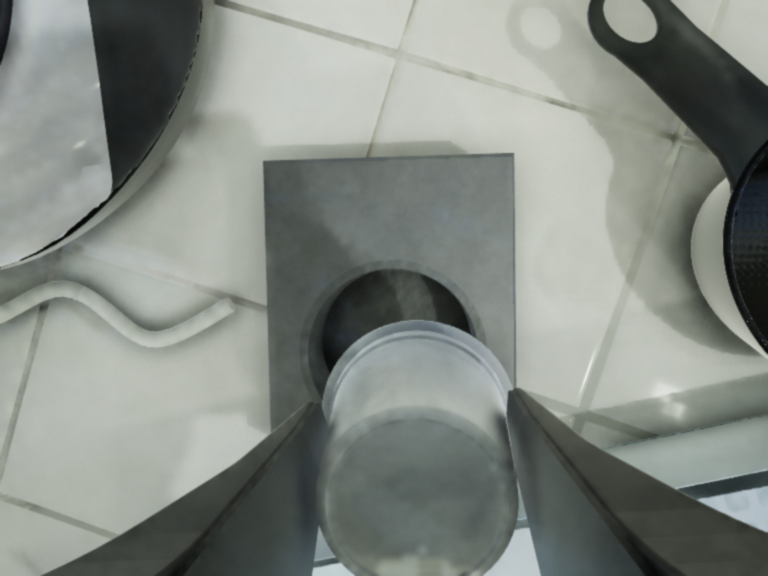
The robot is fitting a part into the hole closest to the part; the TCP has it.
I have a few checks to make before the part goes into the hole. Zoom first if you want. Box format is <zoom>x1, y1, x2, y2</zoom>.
<zoom>280, 180, 670, 570</zoom>
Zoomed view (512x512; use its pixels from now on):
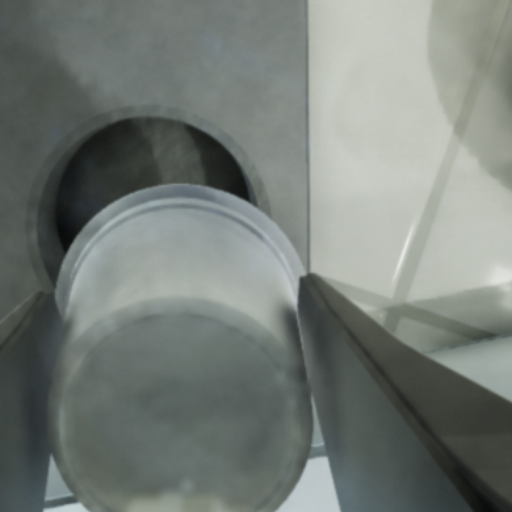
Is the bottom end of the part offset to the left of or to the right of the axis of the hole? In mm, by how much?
8.8 mm right
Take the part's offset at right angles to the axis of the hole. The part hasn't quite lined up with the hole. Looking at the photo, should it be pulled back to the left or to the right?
It should be pulled back to the left.
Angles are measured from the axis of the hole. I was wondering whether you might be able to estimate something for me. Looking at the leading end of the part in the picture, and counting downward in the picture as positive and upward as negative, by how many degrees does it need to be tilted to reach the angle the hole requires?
+6°
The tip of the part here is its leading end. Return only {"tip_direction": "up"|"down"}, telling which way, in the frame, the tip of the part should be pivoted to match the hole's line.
{"tip_direction": "down"}
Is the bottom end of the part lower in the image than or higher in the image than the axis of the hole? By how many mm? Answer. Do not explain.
10.3 mm lower
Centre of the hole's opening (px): (147, 228)
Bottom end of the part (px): (181, 308)
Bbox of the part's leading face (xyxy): [55, 183, 310, 428]
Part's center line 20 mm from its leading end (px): (179, 350)
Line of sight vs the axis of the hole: 10°
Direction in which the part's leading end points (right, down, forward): [0.07, -0.14, 0.99]
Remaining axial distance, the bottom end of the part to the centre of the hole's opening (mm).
Hard to tell from nearly end-on: probably 24 to 44 mm. A side view would settle it.
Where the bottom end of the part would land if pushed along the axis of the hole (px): (182, 269)
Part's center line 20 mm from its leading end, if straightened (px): (180, 339)
